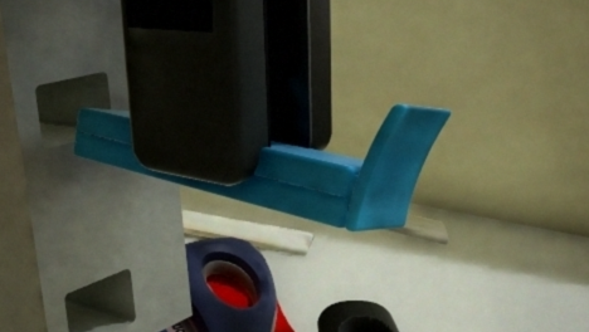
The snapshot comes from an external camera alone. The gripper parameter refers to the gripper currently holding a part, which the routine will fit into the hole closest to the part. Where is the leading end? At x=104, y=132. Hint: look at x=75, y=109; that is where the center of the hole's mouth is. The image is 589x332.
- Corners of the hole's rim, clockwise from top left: x=34, y=86, x=106, y=71, x=113, y=130, x=43, y=149
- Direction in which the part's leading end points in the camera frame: [-0.76, -0.19, 0.62]
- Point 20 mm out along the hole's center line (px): x=155, y=117
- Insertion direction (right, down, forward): [-0.76, -0.12, 0.64]
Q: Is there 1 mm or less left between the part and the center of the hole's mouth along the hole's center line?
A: No
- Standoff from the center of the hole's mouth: 6.4 mm
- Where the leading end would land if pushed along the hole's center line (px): x=80, y=129
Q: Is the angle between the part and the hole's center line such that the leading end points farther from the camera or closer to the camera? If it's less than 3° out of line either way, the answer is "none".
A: none
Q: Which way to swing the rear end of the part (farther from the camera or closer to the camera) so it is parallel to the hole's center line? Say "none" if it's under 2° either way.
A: none
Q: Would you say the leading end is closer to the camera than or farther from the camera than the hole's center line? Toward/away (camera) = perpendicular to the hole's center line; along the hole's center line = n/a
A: Farther
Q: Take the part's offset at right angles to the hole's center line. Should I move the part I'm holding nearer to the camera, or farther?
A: I should move it nearer.
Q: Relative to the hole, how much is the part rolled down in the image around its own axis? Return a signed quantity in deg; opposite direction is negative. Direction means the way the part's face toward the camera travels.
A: -14
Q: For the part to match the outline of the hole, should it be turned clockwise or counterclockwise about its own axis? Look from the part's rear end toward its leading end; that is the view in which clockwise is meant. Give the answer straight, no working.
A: Counterclockwise
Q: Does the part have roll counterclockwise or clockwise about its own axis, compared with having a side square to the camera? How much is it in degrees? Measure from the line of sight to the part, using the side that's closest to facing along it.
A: 8° counterclockwise
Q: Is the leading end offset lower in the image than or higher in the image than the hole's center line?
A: Lower
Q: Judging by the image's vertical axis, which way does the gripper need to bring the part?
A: Up
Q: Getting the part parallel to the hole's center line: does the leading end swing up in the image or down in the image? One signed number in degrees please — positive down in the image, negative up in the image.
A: +4
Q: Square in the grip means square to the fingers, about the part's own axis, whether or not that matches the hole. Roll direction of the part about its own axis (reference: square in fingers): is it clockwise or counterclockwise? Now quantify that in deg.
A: 14° clockwise
